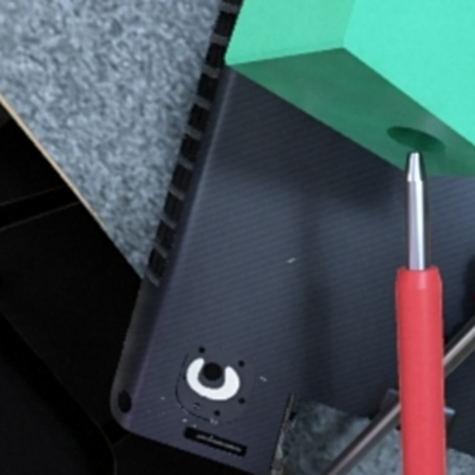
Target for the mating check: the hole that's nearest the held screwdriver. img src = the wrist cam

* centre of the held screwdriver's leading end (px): (414, 152)
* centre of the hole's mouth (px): (416, 140)
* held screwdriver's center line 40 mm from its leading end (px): (422, 420)
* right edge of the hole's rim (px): (446, 149)
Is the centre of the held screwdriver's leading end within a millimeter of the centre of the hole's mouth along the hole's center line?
yes
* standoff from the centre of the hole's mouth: 0.6 mm
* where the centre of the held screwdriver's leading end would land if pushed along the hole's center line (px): (415, 147)
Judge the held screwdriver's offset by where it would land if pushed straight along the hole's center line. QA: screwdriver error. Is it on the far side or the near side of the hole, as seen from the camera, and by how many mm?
Far side, 3.5 mm
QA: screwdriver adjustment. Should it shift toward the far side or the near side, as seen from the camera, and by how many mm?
Near side, 3.5 mm
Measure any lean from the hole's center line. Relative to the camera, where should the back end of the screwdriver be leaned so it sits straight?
Toward the camera
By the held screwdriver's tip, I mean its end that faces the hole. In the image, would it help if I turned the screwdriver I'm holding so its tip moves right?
Yes
